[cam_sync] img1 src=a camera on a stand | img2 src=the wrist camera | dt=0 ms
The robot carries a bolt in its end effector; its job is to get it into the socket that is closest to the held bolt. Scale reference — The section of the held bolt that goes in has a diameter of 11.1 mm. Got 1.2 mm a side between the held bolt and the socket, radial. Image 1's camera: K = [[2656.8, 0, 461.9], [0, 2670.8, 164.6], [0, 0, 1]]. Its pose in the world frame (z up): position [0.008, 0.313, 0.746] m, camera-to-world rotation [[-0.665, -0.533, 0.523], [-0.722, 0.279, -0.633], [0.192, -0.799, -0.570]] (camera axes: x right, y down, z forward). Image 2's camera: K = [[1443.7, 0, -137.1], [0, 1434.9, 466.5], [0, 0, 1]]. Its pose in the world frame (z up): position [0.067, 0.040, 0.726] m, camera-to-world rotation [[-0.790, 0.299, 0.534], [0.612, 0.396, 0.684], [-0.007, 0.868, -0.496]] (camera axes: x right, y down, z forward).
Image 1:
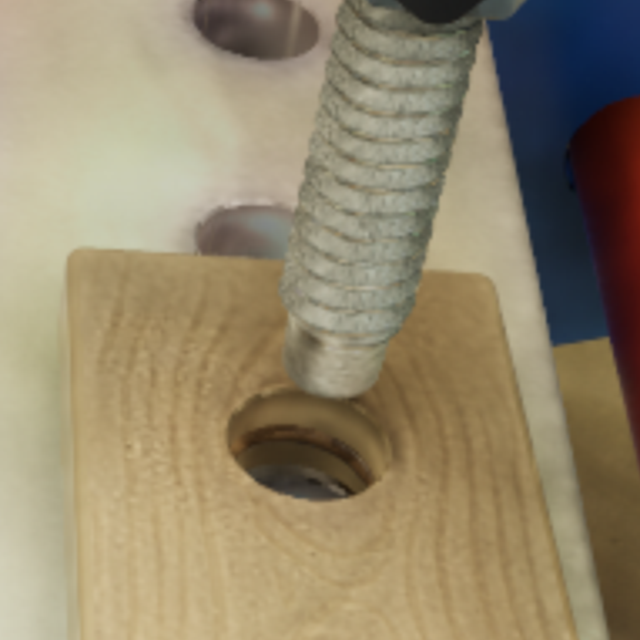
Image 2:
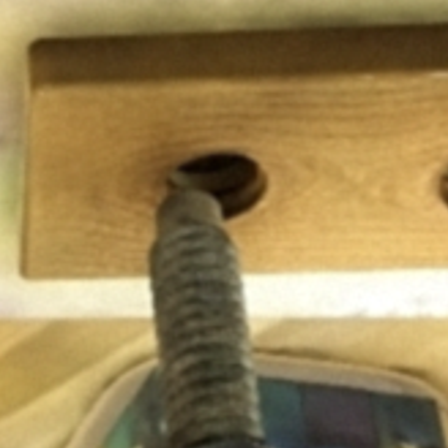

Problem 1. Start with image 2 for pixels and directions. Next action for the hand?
Move the bolt 3.8 mm right and 2.4 mm to the far side. Then slide it straight in.

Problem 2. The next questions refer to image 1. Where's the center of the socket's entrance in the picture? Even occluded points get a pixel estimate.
(308, 442)

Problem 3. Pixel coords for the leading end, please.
(329, 370)

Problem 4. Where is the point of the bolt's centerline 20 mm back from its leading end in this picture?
(372, 180)

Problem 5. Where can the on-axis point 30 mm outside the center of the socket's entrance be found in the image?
(369, 157)

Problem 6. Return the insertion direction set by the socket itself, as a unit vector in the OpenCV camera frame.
[-0.19, 0.80, 0.57]

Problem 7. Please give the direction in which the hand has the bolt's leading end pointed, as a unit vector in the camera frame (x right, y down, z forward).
[-0.20, 0.81, 0.55]

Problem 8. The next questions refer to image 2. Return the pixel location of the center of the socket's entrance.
(214, 189)

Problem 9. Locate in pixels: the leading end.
(186, 208)

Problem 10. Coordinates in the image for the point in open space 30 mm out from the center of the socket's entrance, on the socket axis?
(242, 376)

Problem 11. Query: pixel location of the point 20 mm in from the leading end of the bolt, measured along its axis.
(201, 332)

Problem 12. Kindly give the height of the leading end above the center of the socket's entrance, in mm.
4.4 mm

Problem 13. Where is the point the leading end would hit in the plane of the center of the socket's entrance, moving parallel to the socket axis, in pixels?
(183, 183)

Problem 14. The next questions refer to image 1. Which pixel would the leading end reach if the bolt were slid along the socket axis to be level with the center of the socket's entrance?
(320, 409)
